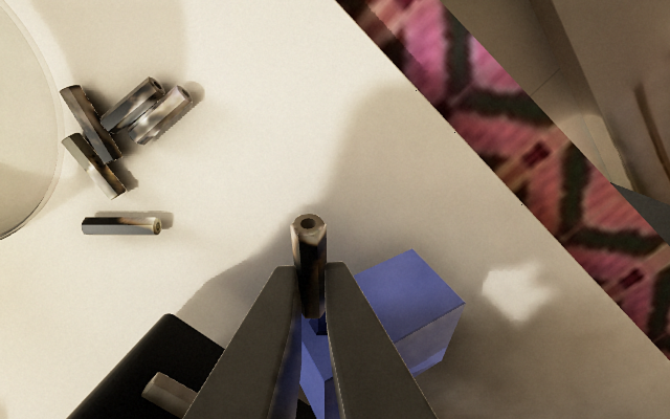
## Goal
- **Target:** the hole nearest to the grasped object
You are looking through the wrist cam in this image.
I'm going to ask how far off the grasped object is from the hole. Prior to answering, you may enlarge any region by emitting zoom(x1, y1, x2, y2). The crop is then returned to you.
zoom(210, 210, 390, 390)
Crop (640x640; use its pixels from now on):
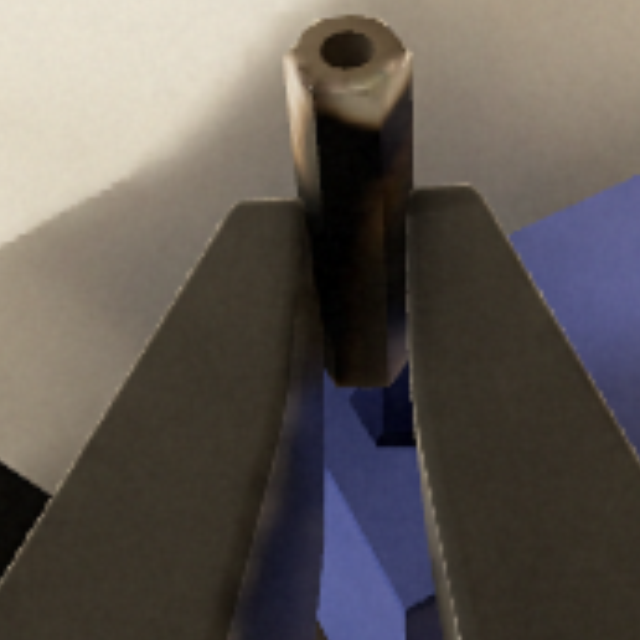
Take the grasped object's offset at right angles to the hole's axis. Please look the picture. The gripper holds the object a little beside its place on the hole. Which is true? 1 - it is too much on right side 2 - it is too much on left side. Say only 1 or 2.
2
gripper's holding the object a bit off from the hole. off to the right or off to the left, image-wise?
to the left
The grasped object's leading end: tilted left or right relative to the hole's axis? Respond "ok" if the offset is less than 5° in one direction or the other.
ok
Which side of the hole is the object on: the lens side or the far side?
the lens side
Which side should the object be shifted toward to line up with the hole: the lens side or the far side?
the far side
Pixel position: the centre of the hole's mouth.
(410, 398)
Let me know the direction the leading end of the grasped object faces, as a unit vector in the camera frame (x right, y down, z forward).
[-0.01, 0.75, 0.66]
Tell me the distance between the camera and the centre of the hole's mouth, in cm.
9.4 cm
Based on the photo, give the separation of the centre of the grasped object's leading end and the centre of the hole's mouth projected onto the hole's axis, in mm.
8.7 mm
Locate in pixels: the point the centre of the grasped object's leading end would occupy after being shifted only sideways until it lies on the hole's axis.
(410, 324)
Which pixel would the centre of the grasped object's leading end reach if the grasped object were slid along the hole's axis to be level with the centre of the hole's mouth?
(367, 426)
